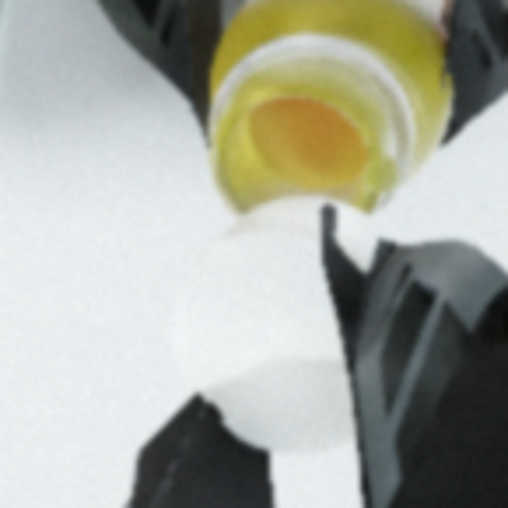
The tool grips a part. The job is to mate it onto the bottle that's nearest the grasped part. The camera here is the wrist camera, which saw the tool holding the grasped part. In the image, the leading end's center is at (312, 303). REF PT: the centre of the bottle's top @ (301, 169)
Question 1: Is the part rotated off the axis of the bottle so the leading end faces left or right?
Right
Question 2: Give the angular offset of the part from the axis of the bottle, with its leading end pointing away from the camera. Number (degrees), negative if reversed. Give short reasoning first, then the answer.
Leading end at (312, 303)
10 mm back along its center line: (294, 327)
If it were straight, that would be at (301, 337)
The difference has a component of 6.7 px toward the camera
At about 6.58 px/mm, that's 6.7 / 6.58 = 1.0 mm
Its back end leans asin(1.0 / 10) = 6° that way, so its leading end points away from the camera
So: +6
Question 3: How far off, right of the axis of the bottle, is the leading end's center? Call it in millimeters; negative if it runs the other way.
+8.1
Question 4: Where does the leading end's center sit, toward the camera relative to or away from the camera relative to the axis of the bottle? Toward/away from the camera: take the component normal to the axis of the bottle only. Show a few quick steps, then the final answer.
Leading end at (312, 303), bottle at (301, 169)
Gap along the axis ≈ 10.6 mm
Pushed straight on, it lands at (322, 271)
Its miss has a component of 88.1 px away from the camera
Scale that way ≈ 6.19 px/mm
Offset = 88.1 / 6.19 = 14.2 mm
So: Away
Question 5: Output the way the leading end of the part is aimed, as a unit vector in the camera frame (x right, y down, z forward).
[0.31, -0.16, 0.94]
